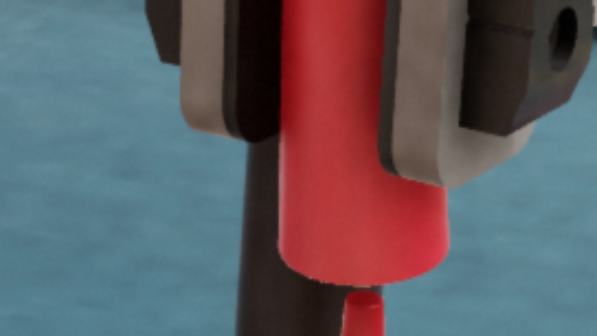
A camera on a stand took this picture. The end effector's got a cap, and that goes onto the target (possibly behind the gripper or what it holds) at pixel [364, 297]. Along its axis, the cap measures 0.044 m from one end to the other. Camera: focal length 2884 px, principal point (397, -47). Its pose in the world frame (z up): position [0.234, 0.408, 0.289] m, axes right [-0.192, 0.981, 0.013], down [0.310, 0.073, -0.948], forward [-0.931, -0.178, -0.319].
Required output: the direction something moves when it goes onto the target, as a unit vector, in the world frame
[0.00, 0.00, -1.00]

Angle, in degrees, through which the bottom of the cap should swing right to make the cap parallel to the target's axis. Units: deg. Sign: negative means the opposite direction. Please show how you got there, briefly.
Bottom at (363, 247)
20 mm back along its center line: (361, 68)
If it were straight, that would be at (365, 66)
The difference has a component of 4.4 px left
At about 9.94 px/mm, that's 4.4 / 9.94 = 0.4 mm
Its rear end leans asin(0.4 / 20) = 1° that way, so its bottom points right
So: -1

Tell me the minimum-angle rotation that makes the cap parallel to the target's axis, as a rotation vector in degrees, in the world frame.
[-1, -2, 0]

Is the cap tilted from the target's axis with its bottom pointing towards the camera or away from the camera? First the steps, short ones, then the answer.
Bottom at (363, 247)
20 mm back along its center line: (361, 68)
If it were straight, that would be at (365, 66)
The difference has a component of 2.7 px towards the camera
At about 3.54 px/mm, that's 2.7 / 3.54 = 0.8 mm
Its rear end leans asin(0.8 / 20) = 2° that way, so its bottom points away from the camera
So: Away
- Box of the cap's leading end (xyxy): [278, 210, 449, 287]
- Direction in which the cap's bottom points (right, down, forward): [0.01, 0.94, 0.35]
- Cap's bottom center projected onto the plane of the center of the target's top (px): (363, 298)
